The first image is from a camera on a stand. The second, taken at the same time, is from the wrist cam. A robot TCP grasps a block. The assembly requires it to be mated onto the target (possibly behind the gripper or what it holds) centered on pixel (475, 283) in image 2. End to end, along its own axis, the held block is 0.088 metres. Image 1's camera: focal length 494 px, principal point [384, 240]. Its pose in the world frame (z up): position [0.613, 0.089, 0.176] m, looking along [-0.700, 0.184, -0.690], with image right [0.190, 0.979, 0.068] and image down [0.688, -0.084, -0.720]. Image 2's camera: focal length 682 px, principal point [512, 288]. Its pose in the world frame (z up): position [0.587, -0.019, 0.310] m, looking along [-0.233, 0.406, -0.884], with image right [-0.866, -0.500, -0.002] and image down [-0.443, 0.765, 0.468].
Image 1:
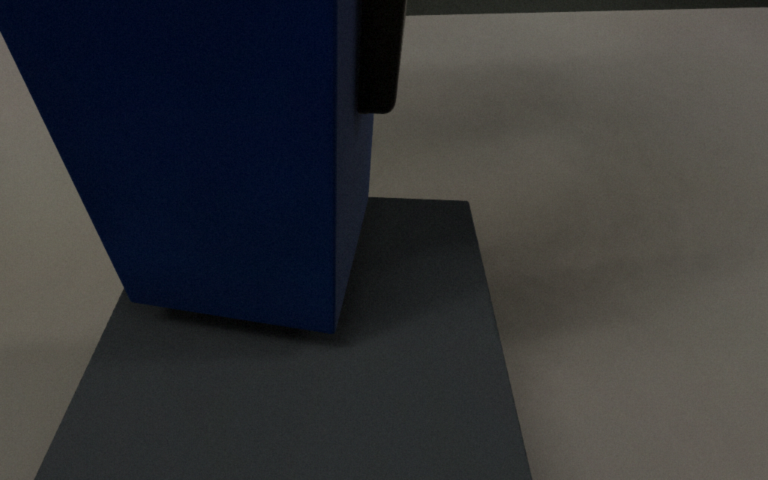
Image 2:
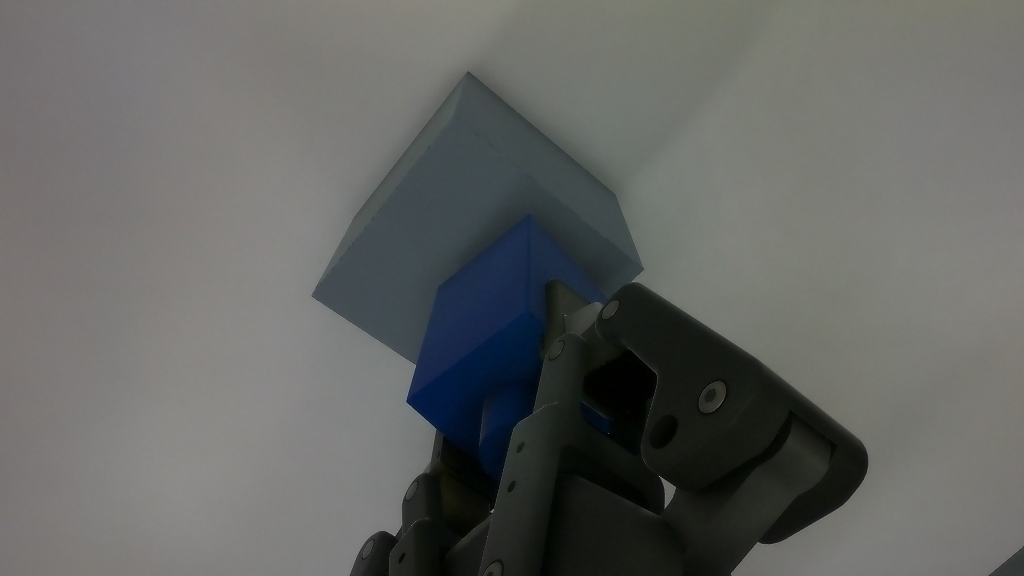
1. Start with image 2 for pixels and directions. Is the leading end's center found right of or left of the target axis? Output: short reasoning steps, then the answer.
Leading end at [523, 293], target at [475, 283]
Gap along the axis ≈ 9.3 mm
Pushed straight on, it lands at [522, 281]
Its miss has a component of 46.9 px right
Scale that way ≈ 2.65 px/mm
Offset = 46.9 / 2.65 = 17.7 mm
Answer: right

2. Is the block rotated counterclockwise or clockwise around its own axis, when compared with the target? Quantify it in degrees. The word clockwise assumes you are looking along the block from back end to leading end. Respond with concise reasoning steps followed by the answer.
Across its leading end, its midline runs from [478, 327] to [570, 257]
Matched to the target, that would run from [485, 333] to [563, 250]
So it's rolled about 9° clockwise
Answer: clockwise, 9 degrees

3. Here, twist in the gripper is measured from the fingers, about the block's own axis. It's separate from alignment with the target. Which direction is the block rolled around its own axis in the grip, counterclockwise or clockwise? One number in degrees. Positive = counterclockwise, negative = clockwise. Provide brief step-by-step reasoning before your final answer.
Across its leading end, its midline runs from [478, 327] to [570, 257]
Square in the fingers, that would run from [485, 333] to [563, 250]
So it's rolled about 9° clockwise
Answer: -9

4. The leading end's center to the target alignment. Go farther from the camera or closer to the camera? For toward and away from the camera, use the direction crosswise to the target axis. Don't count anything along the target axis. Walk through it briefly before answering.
Image 2: leading end at [523, 293], target at [475, 283]
Image 1: leading end at [263, 244], target at [309, 313]
Let g be the gap along the axis, d the offset away from image 2's camera, and s the offset to the right in image 2
s ≈ 17.7 mm
In image 2 it looks 1.9 mm out along the axis: 0.46 g + 0.88 d - 0.07 s = 1.9
In image 1 it looks -10.0 mm across the axis (right is positive): 0.87 d - 0.49 s = -10.0
Solving: g = 9.7 mm, d = -1.5 mm
Answer: farther

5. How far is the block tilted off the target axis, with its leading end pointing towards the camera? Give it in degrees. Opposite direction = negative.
-1
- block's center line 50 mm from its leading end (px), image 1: [233, 40]
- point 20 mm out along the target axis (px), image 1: [305, 253]
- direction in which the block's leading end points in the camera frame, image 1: [-0.07, 0.70, 0.71]
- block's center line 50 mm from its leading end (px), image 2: [520, 369]
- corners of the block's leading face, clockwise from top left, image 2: [437, 287], [529, 212], [608, 299], [517, 365]
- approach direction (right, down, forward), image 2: [0.00, -0.47, 0.88]
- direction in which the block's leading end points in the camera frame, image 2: [0.03, -0.45, 0.89]
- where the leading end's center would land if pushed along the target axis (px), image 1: [267, 270]

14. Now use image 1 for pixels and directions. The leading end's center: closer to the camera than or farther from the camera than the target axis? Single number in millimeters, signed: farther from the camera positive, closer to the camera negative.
15.3

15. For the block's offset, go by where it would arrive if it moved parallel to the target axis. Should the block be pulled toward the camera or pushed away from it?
pulled
